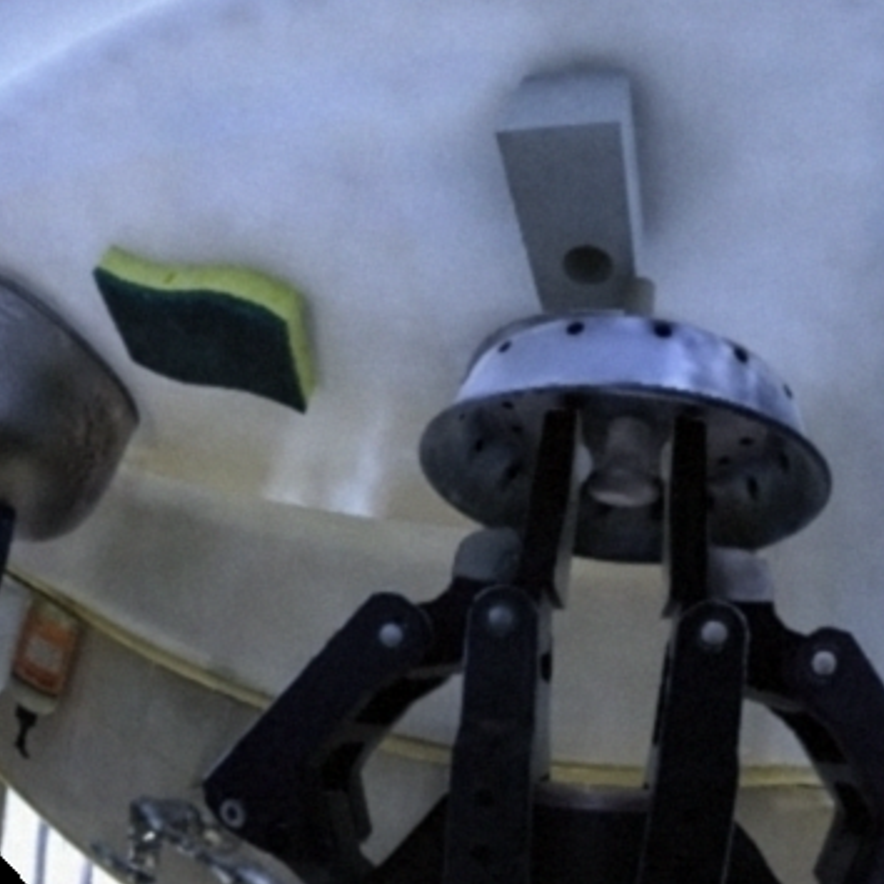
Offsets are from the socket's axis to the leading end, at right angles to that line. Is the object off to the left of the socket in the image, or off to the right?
It's off to the right.
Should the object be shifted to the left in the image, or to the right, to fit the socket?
It should be shifted to the left.
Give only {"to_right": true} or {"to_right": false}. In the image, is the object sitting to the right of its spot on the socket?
{"to_right": true}
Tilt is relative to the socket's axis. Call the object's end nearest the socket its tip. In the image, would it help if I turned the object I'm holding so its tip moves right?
No
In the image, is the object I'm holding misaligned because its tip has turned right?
Yes
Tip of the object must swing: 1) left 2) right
1
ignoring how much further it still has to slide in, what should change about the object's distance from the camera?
make it closer
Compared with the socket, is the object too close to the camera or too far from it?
Too far
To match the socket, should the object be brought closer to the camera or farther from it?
Closer
